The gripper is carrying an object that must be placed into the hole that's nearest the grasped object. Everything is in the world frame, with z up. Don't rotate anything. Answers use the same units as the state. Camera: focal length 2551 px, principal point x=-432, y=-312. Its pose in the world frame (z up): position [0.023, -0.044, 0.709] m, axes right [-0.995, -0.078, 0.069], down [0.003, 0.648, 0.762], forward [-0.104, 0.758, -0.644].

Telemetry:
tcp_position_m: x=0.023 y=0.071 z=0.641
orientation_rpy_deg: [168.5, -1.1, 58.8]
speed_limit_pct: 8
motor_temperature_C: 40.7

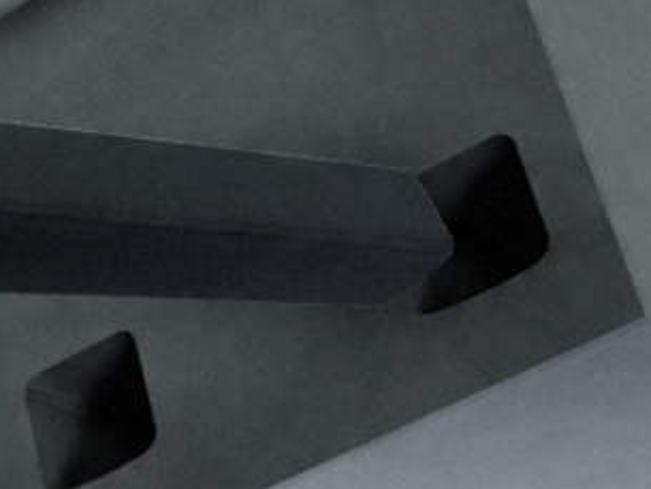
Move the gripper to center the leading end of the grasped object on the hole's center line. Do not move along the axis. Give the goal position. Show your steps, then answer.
Now at x=0.023 y=0.071 z=0.641
Move by x=-0.001 y=-0.002 z=-0.002
x: 0.023 - 0.001 = 0.022
y: 0.071 - 0.002 = 0.069
z: 0.641 - 0.002 = 0.639
So: x=0.022 y=0.069 z=0.639
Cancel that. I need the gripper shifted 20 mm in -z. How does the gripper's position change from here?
x=0.000 y=0.000 z=-0.020
